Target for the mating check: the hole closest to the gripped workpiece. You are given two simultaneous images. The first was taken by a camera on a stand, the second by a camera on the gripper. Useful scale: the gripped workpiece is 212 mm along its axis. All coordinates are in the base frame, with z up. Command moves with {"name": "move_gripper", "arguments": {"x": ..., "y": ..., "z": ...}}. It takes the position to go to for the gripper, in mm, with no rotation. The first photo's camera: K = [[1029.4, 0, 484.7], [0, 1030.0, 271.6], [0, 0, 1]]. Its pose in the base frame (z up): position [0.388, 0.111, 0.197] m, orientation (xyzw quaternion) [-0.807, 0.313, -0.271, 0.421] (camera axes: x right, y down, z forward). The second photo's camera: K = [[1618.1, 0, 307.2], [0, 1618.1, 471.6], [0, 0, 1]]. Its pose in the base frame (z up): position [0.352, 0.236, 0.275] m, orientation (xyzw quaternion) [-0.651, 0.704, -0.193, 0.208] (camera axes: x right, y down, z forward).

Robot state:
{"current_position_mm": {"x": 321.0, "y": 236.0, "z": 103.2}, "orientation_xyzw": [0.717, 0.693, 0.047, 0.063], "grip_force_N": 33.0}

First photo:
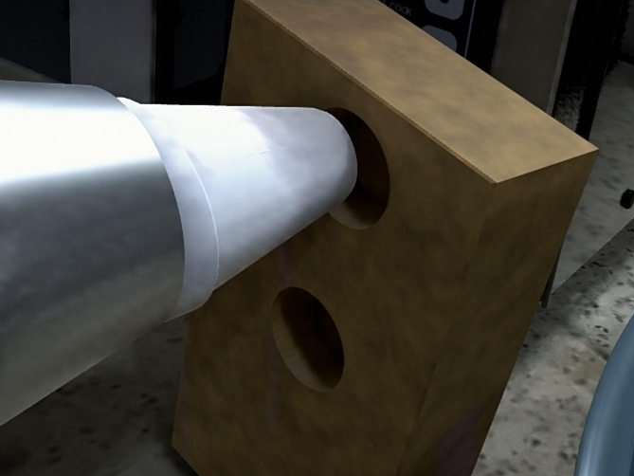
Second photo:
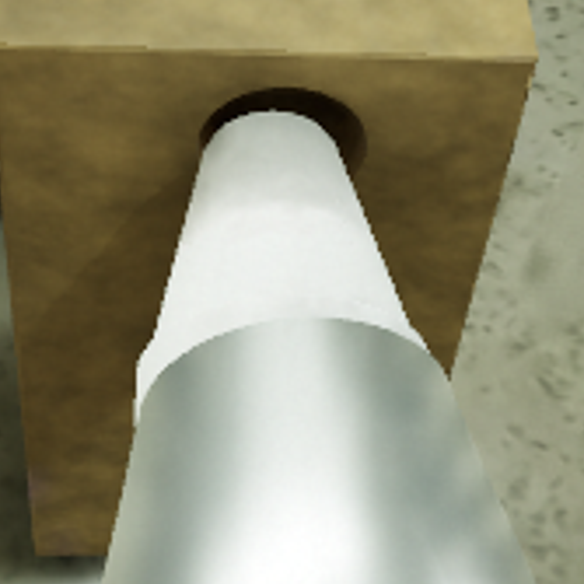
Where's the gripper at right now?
{"x": 321.0, "y": 236.0, "z": 103.2}

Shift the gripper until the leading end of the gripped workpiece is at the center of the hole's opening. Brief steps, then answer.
Now at {"x": 321.0, "y": 236.0, "z": 103.2}
Move by {"x": 2.1, "y": -1.7, "z": -2.6}
x: 321.0 + 2.1 = 323.1
y: 236.0 - 1.7 = 234.3
z: 103.2 - 2.6 = 100.6
So: {"name": "move_gripper", "arguments": {"x": 323.1, "y": 234.3, "z": 100.6}}

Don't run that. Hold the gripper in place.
{"name": "move_gripper", "arguments": {"x": 321.0, "y": 236.0, "z": 103.2}}
